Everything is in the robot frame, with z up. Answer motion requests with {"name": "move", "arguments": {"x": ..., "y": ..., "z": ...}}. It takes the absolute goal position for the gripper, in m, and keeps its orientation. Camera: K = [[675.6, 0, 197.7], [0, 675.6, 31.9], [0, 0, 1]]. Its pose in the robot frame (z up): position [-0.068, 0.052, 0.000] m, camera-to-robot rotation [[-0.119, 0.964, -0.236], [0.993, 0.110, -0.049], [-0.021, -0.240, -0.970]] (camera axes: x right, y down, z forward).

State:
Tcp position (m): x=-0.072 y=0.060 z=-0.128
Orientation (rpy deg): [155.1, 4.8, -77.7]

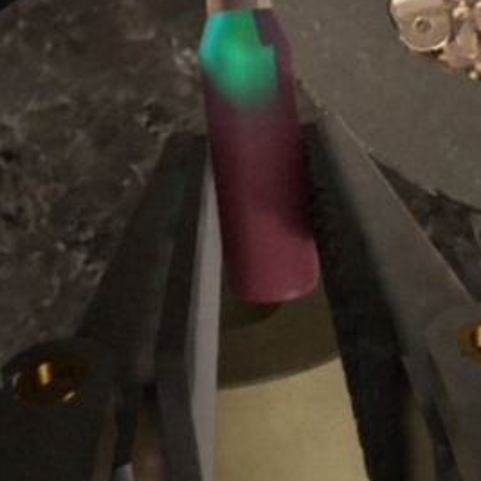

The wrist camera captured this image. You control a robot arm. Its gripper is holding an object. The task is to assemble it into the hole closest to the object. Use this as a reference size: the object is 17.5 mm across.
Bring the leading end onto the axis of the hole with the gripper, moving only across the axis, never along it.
{"name": "move", "arguments": {"x": -0.075, "y": 0.052, "z": -0.151}}
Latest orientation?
[155.1, 4.8, -77.7]
